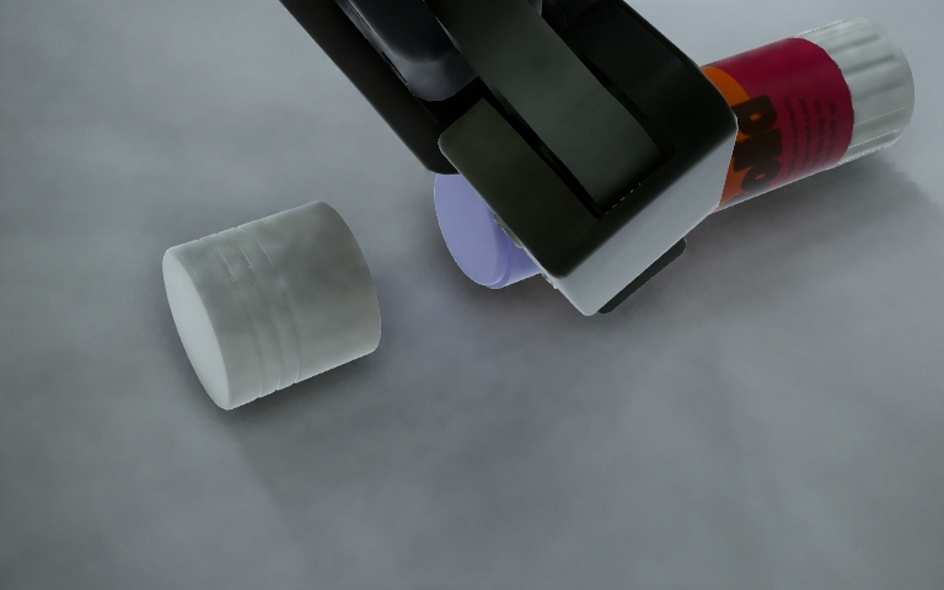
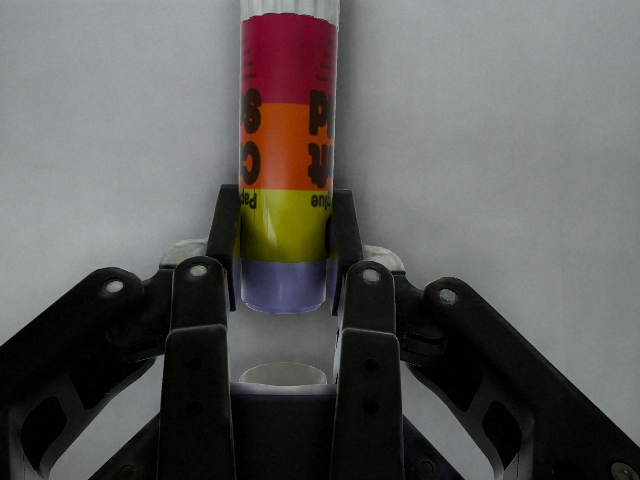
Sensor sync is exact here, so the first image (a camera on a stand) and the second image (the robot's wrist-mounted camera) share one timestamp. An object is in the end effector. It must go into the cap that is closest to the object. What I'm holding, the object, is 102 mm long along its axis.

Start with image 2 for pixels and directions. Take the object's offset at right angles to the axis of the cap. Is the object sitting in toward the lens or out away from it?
in
